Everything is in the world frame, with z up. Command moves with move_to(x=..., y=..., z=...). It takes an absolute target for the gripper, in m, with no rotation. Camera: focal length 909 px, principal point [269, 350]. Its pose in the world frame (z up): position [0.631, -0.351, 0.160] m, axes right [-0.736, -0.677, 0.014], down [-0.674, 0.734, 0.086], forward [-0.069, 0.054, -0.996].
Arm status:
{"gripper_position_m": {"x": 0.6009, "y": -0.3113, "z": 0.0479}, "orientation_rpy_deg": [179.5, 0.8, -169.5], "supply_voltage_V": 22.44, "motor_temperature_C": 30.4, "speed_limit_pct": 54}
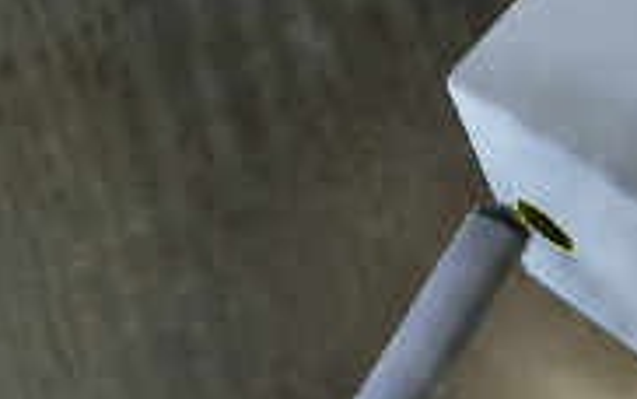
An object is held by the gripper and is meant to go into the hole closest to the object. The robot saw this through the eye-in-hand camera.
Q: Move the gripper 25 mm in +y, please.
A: move_to(x=0.6009, y=-0.2863, z=0.0479)
